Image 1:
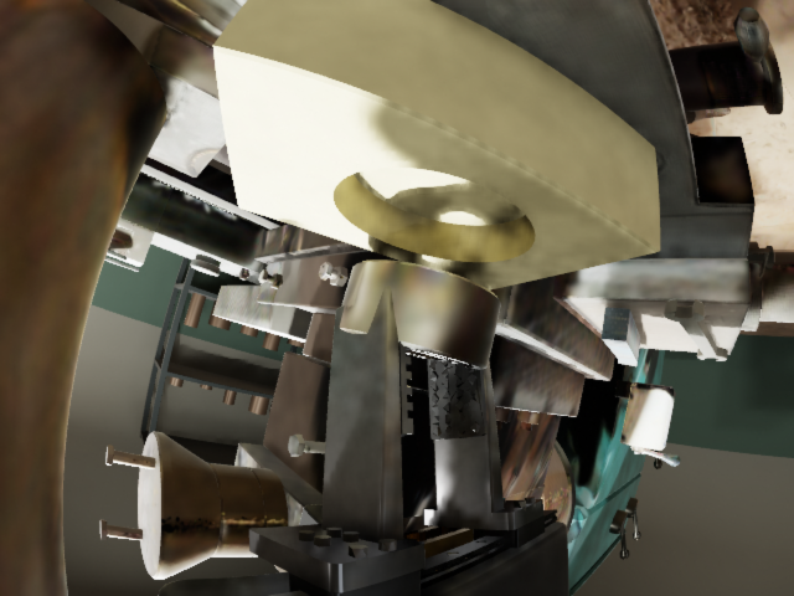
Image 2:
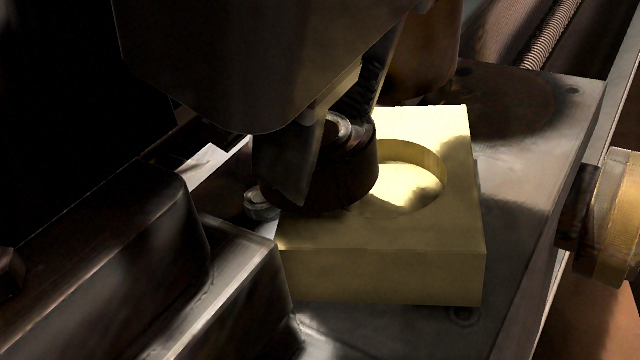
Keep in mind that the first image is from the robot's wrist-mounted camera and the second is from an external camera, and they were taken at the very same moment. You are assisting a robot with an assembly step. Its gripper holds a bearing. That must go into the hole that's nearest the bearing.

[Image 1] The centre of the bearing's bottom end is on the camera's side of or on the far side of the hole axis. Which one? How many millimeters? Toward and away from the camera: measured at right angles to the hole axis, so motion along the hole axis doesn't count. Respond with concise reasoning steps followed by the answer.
Image 1: leading end at (426, 286), hole at (432, 224)
Image 2: leading end at (318, 175), hole at (383, 174)
Let g be the gap along the axis, d the offset away from image 1's camera, and s the offset to the right in image 1
s ≈ 2.6 mm
In image 1 it looks 20.3 mm out along the axis: 0.92 g + 0.39 d - 0.01 s = 20.3
In image 2 it looks -26.5 mm across the axis (right is positive): -0.96 d + 0.27 s = -26.5
Solving: g = 10.1 mm, d = 28.3 mm
Answer: 28.3 mm to the far side
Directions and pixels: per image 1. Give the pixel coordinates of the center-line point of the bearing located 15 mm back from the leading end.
(415, 330)
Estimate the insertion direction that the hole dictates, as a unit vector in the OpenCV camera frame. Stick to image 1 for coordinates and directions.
[0.24, -0.95, 0.19]
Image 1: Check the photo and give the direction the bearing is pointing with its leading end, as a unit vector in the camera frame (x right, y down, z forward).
[0.25, -0.95, 0.18]
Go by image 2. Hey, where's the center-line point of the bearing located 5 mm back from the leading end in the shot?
(317, 165)
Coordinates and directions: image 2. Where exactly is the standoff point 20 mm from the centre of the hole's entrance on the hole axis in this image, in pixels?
(381, 137)
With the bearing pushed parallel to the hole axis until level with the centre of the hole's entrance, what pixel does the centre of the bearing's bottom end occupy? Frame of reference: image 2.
(321, 193)
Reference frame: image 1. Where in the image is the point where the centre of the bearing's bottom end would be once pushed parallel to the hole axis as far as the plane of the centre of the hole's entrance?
(433, 258)
